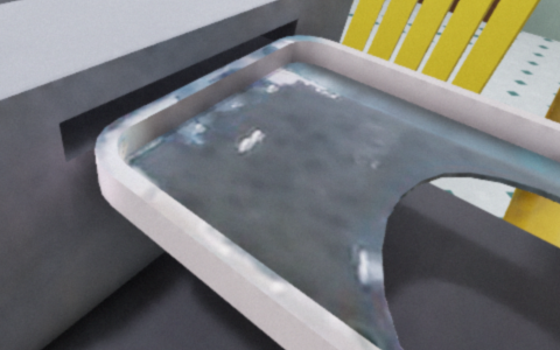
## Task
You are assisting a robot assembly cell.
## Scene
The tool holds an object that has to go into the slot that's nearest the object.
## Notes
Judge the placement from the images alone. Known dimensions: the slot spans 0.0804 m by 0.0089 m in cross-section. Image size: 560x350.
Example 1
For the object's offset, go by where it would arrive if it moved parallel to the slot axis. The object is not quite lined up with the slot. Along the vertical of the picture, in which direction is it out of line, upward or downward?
Downward

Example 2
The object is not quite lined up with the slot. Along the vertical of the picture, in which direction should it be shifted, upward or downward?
Upward

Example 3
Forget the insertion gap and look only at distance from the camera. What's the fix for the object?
Move it toward the camera.

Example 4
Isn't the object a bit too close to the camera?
No

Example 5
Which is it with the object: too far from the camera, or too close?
Too far from the camera, 1.3 mm.
